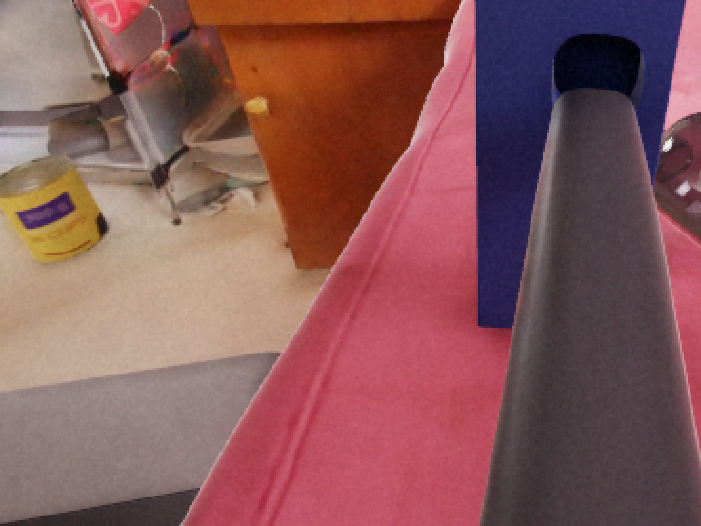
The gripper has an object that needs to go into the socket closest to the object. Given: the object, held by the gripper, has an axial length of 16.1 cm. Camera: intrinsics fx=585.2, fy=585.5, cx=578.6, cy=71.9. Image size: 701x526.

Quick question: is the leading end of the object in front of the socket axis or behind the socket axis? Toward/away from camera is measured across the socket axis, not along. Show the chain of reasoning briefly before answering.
Leading end at [592, 136], socket at [597, 82]
Gap along the axis ≈ 12.1 mm
Pushed straight in, it lands at [591, 109]
Its miss has a component of 26.9 px away from the viewer
Scale that way ≈ 3.31 px/mm
Offset = 26.9 / 3.31 = 8.1 mm
Final answer: behind
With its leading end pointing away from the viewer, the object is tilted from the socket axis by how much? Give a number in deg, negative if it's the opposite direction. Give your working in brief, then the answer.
If it were straight, the object would be seen about 35° from end-on
It's seen about 21° from end-on
Its back end leans 35 - 21 = 14° toward the viewer, so its leading end points away from the viewer
Final answer: 14
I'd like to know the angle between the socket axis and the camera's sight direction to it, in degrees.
30
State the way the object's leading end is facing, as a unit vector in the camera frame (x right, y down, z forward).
[0.02, -0.25, 0.97]
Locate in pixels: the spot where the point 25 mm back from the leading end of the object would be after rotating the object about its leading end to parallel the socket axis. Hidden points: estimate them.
[593, 205]
